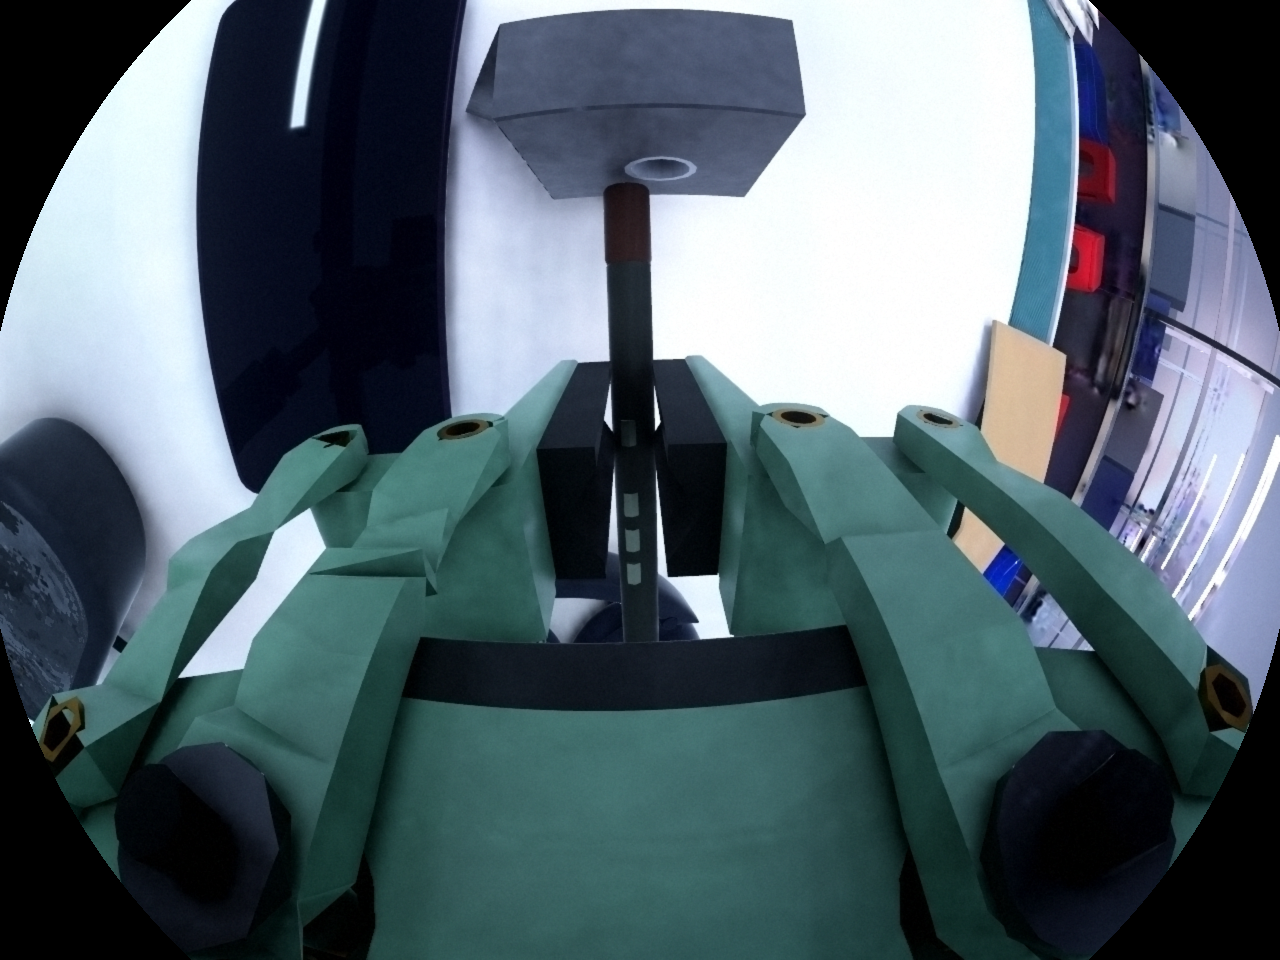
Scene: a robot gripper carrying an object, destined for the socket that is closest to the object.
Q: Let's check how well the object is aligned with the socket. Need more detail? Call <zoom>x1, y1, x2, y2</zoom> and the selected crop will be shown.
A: <zoom>530, 120, 730, 320</zoom>
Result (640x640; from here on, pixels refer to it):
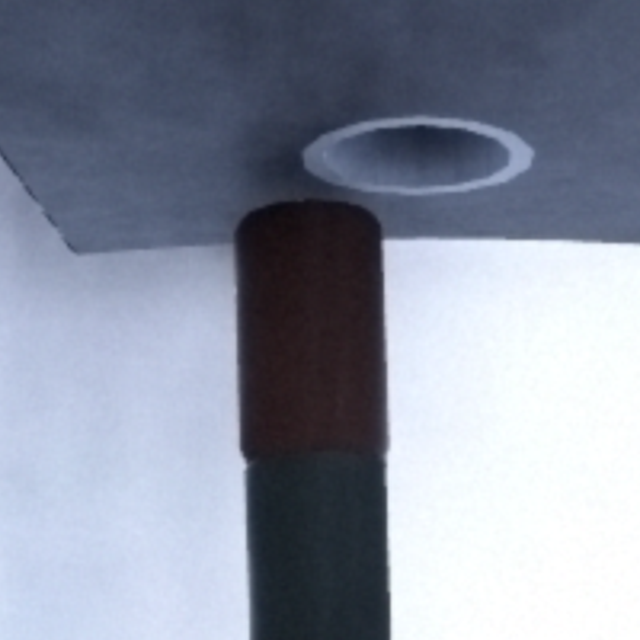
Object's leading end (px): (308, 216)
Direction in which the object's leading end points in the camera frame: [-0.03, -0.96, -0.29]
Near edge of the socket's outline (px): (420, 124)
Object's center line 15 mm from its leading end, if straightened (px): (311, 401)
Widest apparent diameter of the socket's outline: 186 px
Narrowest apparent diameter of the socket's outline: 63 px
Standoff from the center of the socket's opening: 0.0026 m
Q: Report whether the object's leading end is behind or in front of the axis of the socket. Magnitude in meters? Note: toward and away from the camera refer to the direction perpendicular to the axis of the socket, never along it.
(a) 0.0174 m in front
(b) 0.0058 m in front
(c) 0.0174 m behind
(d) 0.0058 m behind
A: d
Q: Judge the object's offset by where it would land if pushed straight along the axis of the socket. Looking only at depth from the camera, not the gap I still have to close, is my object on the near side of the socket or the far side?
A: It's on the far side.
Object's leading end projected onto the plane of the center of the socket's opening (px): (307, 185)
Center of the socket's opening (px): (417, 158)
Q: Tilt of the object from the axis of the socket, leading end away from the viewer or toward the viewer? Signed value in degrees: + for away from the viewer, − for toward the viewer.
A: 1
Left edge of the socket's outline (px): (323, 159)
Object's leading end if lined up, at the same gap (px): (418, 190)
